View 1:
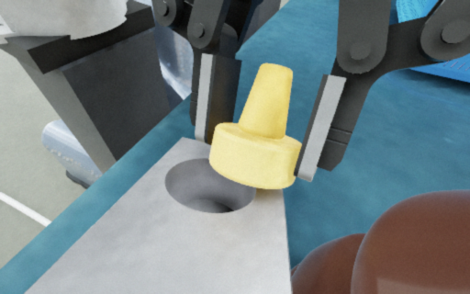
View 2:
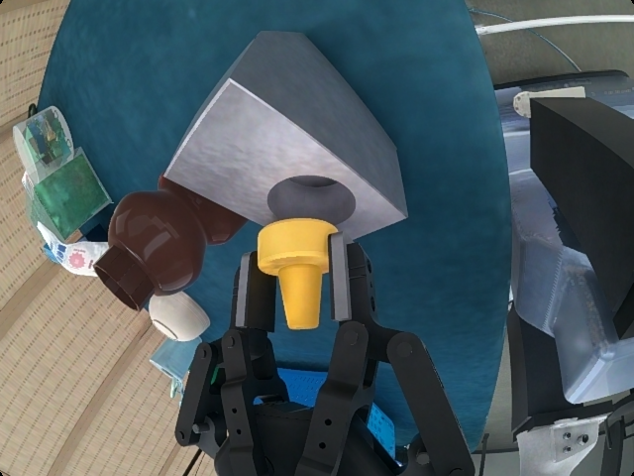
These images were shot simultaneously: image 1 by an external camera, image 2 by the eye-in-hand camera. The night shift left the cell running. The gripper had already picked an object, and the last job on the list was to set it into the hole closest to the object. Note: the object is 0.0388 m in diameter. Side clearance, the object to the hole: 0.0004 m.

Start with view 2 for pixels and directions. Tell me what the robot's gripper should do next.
Tilt the object's back end 7° left and 8° closer to the camera, pivoting on its leading end. Move the object 4.9 mm right and 16.3 mm closer to the camera. Then guide it straight in.
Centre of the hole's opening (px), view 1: (212, 180)
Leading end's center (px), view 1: (250, 169)
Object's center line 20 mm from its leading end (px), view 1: (261, 127)
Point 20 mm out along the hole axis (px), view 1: (218, 139)
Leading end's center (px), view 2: (298, 234)
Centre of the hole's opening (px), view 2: (311, 205)
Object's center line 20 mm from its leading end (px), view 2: (300, 274)
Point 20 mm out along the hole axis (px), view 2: (308, 245)
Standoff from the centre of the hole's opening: 6.0 mm
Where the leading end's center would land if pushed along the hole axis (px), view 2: (299, 223)
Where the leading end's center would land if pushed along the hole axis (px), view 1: (248, 180)
